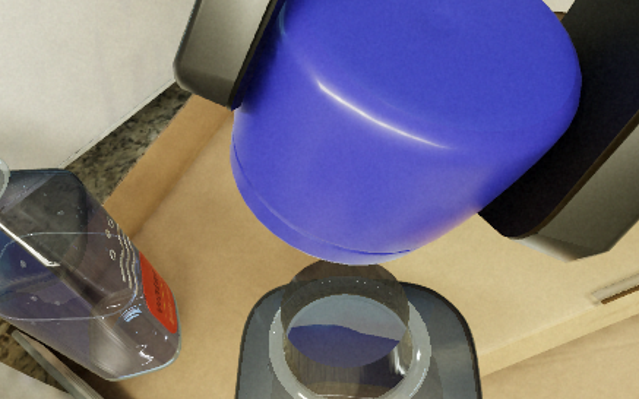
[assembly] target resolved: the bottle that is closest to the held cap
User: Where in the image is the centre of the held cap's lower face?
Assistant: (334, 169)
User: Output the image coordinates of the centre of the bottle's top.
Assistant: (341, 308)
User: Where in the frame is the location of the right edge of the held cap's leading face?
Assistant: (438, 183)
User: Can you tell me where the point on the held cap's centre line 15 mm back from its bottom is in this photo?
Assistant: (397, 81)
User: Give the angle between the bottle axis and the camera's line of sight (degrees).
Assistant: 24
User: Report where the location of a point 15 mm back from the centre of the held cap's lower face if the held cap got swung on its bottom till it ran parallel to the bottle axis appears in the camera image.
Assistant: (328, 76)
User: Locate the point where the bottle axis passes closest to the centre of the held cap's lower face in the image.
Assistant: (333, 205)
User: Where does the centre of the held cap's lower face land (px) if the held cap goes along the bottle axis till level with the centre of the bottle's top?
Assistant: (342, 280)
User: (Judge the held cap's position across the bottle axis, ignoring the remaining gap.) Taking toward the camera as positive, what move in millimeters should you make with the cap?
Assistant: 5.9 mm
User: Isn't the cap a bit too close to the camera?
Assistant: No
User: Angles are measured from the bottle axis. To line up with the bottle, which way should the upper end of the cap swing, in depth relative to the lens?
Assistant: Away from the lens
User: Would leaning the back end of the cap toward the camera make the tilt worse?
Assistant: Yes
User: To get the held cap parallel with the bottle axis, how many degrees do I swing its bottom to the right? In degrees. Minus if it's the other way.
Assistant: 26
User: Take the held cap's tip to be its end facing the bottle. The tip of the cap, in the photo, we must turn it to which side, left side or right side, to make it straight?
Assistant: right
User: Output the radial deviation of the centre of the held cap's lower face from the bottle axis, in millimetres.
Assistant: 5.9
